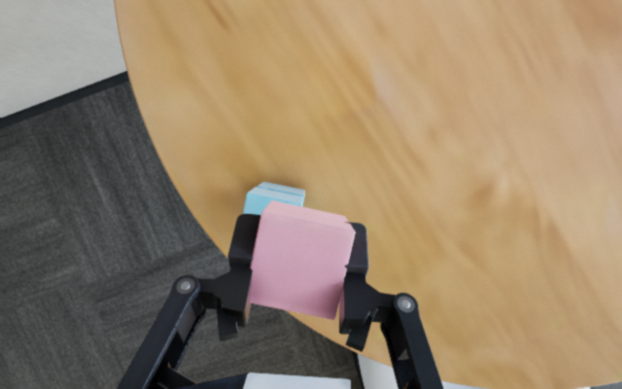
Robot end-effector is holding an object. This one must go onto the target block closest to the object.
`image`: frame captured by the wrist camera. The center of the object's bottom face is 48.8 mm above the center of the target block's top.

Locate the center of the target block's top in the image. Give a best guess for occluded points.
(268, 225)

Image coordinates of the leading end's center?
(300, 244)

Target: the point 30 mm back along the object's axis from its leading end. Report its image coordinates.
(298, 266)

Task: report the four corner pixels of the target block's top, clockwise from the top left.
(246, 192), (302, 203), (290, 258), (235, 247)

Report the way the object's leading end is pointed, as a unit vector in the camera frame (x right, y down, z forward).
[-0.01, -0.10, 1.00]

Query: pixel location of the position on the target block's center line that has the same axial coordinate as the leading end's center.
(255, 251)

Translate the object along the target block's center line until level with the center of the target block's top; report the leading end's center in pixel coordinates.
(302, 220)

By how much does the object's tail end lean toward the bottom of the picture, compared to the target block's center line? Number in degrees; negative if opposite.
-2

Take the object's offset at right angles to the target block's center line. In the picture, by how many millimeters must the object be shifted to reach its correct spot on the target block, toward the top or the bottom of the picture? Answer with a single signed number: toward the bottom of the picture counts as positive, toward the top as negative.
+2.8 mm

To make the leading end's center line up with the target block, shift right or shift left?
left

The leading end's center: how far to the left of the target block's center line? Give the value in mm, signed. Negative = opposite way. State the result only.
-18.0
